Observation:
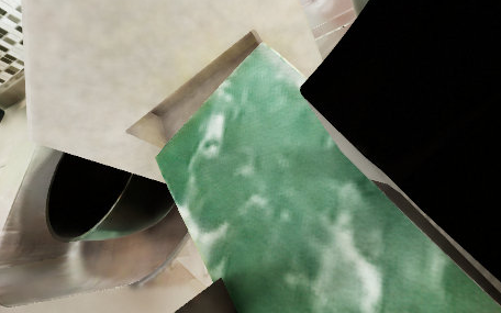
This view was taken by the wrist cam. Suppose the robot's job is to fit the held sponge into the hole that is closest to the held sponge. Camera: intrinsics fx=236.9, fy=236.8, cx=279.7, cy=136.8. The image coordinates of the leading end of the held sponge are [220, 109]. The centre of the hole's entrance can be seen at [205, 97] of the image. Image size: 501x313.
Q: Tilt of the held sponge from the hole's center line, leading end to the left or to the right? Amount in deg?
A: left, 9°
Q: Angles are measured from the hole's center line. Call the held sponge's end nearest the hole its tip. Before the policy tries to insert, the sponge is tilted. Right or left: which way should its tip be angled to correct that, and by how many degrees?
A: Right, 9 degrees
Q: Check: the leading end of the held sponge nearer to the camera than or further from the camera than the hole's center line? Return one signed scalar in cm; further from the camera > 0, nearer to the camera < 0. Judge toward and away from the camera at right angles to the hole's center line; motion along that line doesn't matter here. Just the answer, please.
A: 0.54
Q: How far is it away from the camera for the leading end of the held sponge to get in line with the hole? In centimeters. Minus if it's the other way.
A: -0.54
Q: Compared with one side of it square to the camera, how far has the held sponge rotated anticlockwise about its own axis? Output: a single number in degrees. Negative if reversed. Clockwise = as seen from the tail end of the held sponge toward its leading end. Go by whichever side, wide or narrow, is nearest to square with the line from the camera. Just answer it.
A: 16
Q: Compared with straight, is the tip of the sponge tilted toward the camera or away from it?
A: The tip is tilted 5° toward the camera.
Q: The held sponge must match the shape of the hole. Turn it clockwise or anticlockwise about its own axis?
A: clockwise
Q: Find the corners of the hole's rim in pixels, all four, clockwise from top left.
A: [124, 131], [254, 27], [278, 66], [168, 151]
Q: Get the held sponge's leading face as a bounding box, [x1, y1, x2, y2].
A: [152, 39, 282, 163]
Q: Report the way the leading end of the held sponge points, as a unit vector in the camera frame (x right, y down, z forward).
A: [-0.58, -0.67, 0.46]
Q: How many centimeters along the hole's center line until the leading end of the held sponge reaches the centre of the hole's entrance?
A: 0.60 cm
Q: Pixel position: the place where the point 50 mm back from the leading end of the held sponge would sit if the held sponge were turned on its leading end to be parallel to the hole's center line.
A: [260, 192]
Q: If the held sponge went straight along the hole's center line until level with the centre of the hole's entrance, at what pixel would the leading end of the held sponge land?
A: [217, 101]
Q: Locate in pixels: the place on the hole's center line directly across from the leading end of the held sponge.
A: [209, 105]
